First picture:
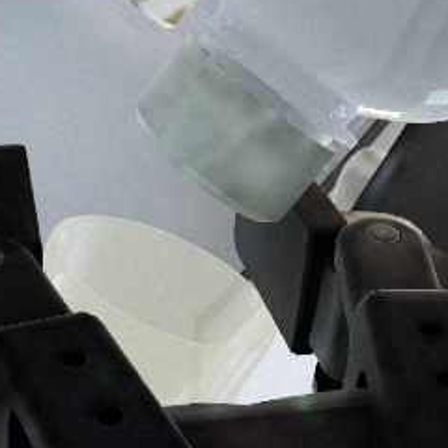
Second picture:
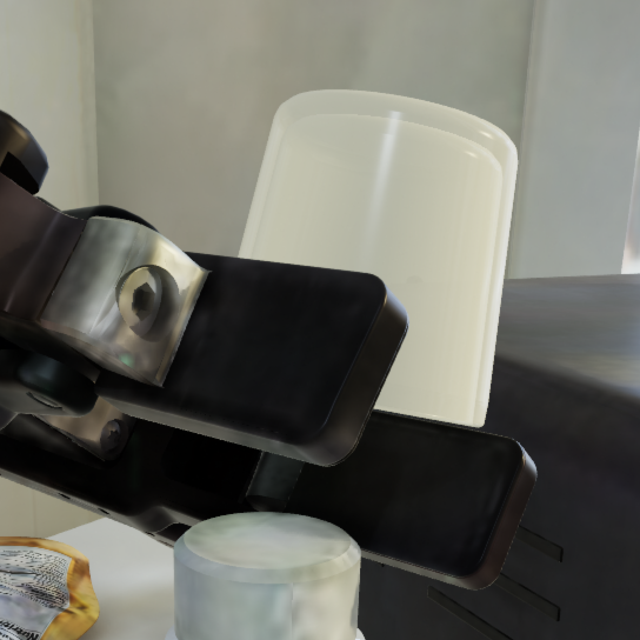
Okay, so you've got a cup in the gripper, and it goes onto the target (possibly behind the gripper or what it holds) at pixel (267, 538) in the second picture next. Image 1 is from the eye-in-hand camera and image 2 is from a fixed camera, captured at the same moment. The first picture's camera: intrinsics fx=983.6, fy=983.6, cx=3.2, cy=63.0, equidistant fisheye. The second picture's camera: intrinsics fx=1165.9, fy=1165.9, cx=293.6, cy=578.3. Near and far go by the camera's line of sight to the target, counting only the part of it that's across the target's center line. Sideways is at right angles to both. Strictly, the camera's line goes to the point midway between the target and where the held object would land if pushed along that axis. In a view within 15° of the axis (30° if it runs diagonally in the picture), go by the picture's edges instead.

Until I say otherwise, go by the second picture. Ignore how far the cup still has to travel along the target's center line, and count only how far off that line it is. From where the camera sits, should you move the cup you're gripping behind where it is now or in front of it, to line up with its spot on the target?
In front

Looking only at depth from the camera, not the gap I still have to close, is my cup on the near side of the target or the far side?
It's on the far side.

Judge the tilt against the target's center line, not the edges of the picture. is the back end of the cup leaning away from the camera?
yes

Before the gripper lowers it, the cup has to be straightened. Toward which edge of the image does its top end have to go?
Left

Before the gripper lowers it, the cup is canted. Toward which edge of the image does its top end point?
Right

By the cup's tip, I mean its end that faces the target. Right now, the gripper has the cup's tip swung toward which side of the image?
Left

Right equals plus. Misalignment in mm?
10 mm

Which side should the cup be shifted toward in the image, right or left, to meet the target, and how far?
Left, 10 mm

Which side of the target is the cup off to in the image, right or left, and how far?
Right, 10 mm
